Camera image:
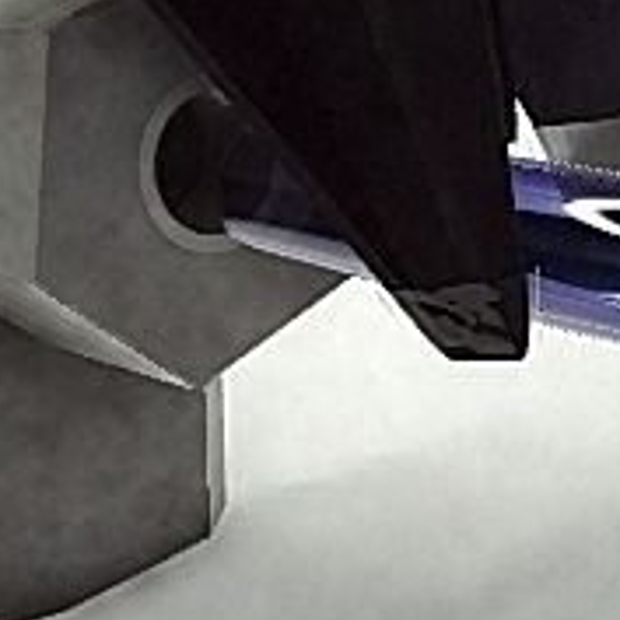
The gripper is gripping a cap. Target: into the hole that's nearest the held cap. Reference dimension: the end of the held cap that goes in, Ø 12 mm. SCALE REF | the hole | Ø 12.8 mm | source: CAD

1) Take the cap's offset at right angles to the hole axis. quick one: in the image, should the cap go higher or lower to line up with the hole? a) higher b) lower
a
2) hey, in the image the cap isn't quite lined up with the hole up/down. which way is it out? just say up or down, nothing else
down
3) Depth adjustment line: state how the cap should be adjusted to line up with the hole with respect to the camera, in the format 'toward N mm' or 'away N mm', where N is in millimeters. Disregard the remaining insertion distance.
toward 3.7 mm
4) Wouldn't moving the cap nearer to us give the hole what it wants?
Yes
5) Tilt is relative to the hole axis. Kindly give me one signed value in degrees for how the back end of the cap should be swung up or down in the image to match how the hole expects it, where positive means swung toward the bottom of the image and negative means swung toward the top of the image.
-1.8°
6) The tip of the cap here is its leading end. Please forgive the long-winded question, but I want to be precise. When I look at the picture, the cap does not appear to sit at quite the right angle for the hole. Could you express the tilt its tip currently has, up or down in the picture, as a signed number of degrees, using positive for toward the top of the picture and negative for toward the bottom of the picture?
+1.8°
